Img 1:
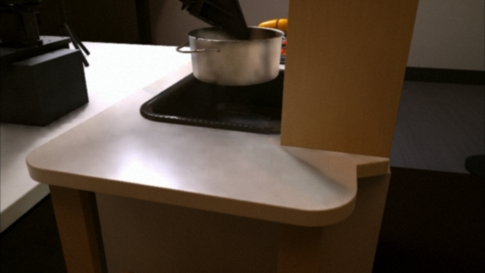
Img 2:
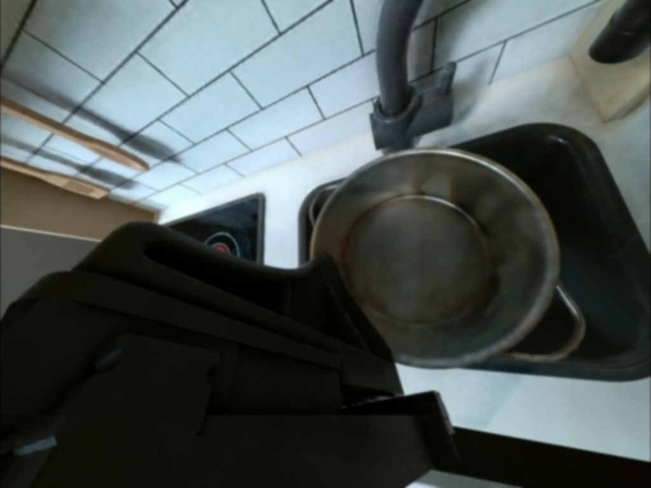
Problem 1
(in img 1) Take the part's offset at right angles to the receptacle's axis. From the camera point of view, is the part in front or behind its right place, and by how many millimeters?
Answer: Behind, 11.6 mm
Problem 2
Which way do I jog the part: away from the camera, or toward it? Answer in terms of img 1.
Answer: toward
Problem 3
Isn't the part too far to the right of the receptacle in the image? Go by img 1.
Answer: No
